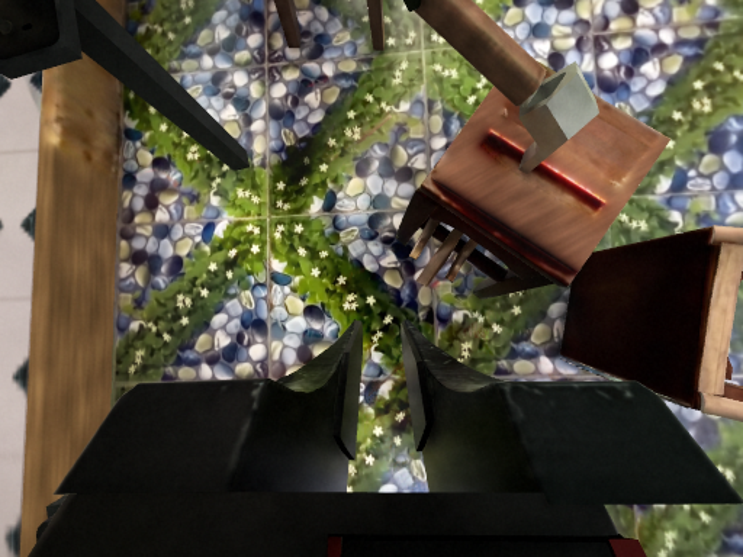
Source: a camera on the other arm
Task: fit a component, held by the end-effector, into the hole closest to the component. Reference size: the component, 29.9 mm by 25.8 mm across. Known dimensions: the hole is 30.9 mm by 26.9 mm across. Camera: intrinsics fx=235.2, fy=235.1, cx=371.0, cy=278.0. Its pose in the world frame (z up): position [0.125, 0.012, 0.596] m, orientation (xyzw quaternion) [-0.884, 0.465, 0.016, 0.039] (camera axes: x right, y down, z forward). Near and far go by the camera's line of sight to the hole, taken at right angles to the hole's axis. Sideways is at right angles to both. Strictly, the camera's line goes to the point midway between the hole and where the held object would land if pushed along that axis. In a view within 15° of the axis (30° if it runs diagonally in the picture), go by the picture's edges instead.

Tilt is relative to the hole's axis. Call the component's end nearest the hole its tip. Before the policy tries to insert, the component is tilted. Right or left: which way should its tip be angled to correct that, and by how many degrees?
Left, 10 degrees
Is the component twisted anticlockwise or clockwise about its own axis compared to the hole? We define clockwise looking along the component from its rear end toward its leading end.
anticlockwise
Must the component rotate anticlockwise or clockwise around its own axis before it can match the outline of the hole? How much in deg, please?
15 degrees clockwise
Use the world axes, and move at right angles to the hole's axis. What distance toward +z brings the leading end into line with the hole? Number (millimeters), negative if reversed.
5.4
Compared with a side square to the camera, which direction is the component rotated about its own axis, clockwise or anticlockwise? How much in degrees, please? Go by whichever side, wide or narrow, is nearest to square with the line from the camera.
27 degrees clockwise
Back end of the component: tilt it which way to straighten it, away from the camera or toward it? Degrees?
Toward the camera, 9°
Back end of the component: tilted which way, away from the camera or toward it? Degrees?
Away from the camera, 9°
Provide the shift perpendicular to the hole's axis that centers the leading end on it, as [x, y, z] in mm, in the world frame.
[4.4, -2.6, 5.4]
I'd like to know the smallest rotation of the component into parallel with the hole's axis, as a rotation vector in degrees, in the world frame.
[13, 0, 0]
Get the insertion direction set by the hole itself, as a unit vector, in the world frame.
[0.00, -0.90, -0.44]
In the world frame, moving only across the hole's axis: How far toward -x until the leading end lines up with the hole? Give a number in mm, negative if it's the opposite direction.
-4.4
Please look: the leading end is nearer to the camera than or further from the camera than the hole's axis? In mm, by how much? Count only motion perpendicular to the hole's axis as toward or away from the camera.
Hard to tell from this view: somewhere between 2.0 mm nearer and 15.0 mm further. I'd look again from closer, or from another side.
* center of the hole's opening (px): (545,90)
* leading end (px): (532,90)
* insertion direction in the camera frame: [0.77, 0.53, 0.36]
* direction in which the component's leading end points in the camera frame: [0.81, 0.57, 0.14]
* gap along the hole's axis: 8.4 mm
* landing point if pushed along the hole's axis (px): (537,97)
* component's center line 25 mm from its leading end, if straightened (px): (519,69)
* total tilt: 13 degrees
